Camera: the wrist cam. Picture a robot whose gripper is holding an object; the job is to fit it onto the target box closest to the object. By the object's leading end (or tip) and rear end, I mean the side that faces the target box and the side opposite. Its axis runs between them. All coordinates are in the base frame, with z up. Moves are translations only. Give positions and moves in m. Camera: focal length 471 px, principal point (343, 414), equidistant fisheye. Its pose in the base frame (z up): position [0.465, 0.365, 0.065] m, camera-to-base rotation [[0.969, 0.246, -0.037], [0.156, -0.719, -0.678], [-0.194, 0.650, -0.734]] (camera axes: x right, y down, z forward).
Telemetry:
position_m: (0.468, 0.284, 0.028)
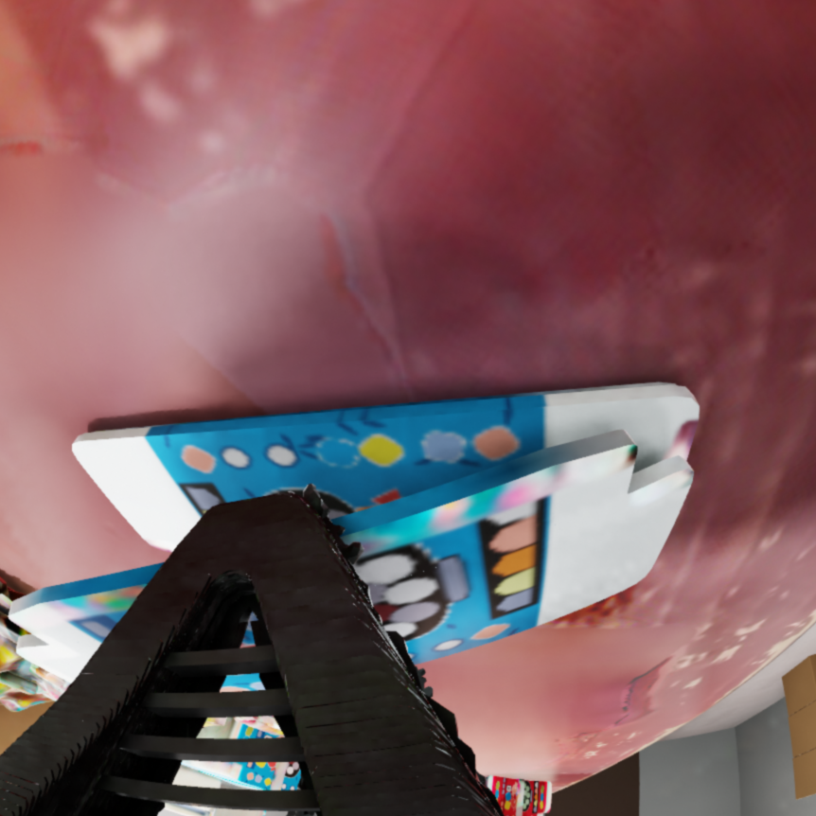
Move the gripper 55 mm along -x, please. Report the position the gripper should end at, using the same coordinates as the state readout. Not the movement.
(0.413, 0.284, 0.028)
